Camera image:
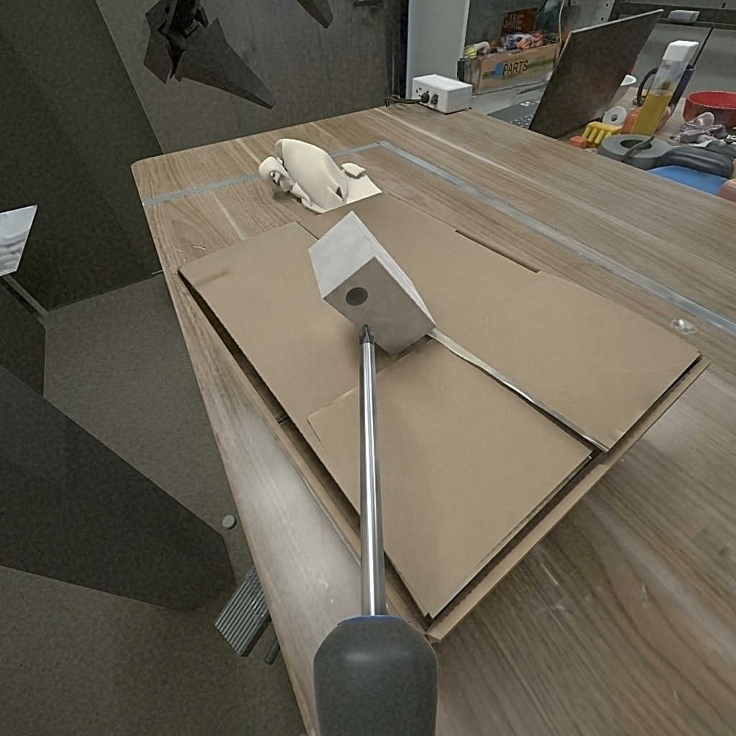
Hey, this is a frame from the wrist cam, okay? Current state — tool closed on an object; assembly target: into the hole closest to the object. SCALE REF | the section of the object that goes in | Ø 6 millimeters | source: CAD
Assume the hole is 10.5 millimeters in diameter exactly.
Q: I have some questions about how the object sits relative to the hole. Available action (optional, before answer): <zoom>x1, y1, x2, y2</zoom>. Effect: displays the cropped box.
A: <zoom>290, 260, 420, 390</zoom>
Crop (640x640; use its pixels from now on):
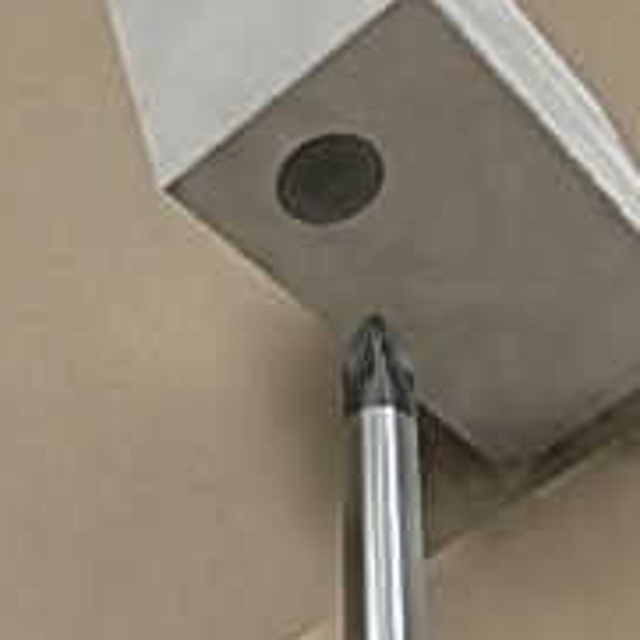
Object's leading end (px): (376, 316)
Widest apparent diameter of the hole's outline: 112 px
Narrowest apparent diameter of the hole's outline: 88 px
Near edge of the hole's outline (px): (314, 137)
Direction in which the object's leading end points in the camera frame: [-0.02, -0.75, 0.66]
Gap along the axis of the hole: 20 mm
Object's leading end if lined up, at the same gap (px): (383, 319)
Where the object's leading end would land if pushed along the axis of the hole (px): (323, 177)
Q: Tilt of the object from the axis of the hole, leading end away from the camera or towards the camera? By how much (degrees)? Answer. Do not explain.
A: Away, 4.4°
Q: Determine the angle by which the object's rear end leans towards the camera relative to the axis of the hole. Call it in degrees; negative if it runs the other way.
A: +4.4
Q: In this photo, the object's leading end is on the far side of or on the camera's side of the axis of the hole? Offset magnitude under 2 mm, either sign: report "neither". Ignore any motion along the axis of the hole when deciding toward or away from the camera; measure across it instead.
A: neither
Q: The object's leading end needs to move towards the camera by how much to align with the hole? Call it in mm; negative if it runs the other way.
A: -1
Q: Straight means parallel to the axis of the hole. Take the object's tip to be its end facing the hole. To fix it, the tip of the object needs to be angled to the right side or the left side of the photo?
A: It needs to be angled to the left side.
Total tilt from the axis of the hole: 13.6°
